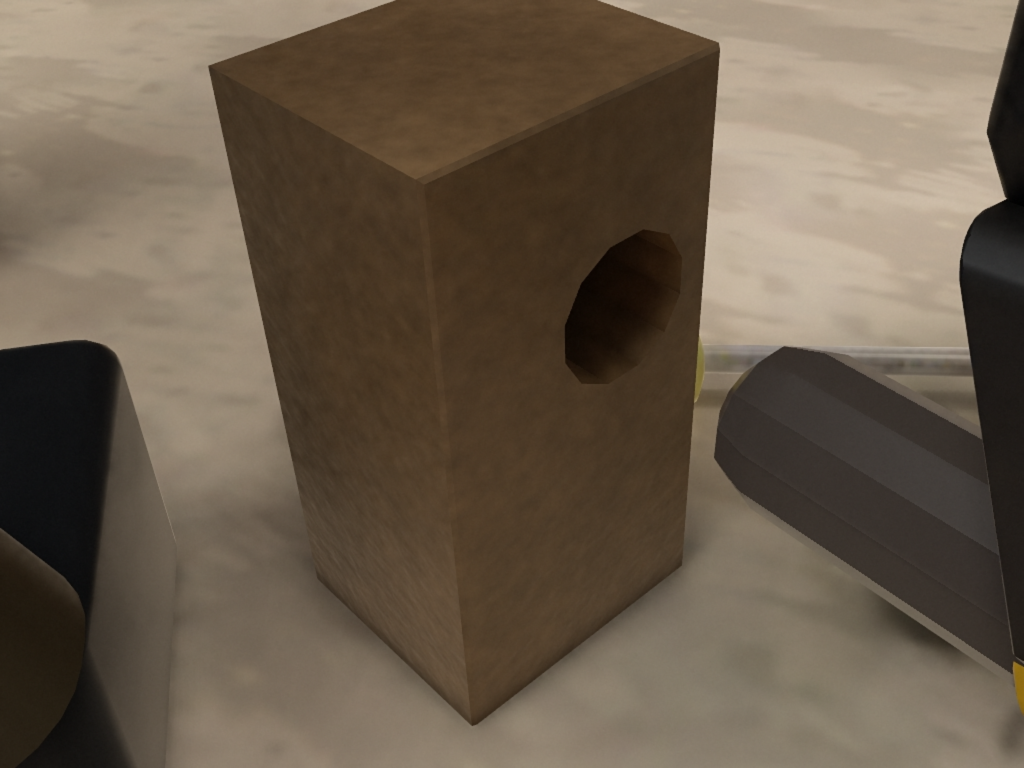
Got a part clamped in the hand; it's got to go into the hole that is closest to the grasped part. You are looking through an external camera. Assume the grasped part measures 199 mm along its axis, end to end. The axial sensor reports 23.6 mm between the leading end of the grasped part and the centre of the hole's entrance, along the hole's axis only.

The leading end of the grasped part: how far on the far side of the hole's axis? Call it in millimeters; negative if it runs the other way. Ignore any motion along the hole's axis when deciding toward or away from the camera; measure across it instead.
1.5
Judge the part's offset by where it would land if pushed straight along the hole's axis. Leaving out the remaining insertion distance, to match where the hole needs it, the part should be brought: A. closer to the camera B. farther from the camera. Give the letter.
A
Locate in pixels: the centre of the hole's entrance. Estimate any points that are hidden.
x=625, y=309
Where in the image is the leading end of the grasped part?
x=744, y=401
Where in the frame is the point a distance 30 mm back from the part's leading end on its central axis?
x=938, y=514
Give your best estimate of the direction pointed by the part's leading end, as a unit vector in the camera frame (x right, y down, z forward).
[-0.67, -0.45, 0.59]
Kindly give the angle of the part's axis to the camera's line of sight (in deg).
64°
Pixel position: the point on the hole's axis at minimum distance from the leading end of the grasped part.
x=751, y=379
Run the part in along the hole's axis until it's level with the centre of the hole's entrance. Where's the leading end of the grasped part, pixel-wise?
x=620, y=329
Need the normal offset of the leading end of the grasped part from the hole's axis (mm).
3.3 mm
